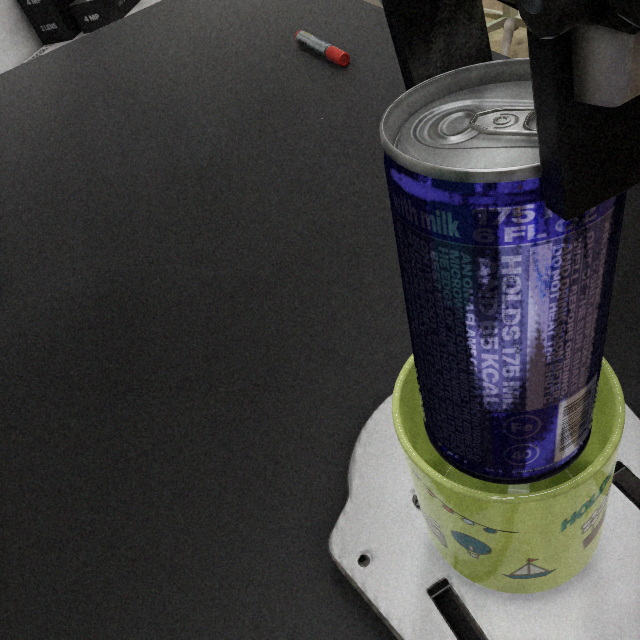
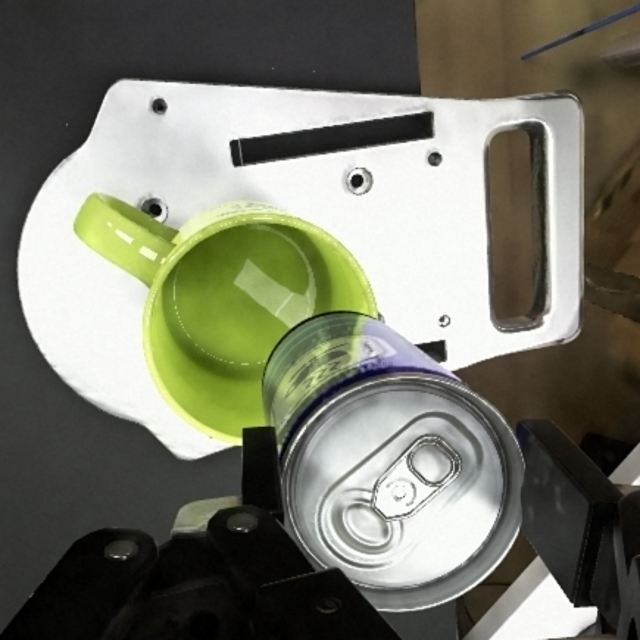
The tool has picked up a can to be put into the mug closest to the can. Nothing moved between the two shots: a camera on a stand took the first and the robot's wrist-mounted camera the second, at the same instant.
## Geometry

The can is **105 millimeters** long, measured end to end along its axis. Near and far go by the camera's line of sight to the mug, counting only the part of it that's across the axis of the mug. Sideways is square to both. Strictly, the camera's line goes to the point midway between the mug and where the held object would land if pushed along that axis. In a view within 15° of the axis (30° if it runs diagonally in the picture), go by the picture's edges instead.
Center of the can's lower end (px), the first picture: (504, 415)
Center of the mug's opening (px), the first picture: (501, 396)
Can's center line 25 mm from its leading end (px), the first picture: (503, 362)
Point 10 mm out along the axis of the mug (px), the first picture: (500, 381)
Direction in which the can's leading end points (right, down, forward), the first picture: [0.21, 0.73, 0.66]
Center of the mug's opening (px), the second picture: (262, 336)
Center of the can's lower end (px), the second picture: (339, 388)
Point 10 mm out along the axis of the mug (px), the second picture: (264, 342)
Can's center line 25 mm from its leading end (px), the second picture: (349, 406)
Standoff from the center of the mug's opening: 28 mm
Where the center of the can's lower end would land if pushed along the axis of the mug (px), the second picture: (325, 366)
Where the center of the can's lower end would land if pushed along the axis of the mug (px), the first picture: (507, 457)
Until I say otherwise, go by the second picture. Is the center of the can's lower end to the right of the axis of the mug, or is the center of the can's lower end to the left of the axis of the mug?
Right
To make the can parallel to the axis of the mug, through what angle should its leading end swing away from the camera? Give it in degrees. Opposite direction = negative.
-5
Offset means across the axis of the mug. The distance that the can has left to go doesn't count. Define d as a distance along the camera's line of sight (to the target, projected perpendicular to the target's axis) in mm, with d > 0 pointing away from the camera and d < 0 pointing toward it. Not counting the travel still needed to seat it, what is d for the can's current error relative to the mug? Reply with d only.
21
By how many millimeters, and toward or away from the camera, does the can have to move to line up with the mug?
21 mm toward the camera.
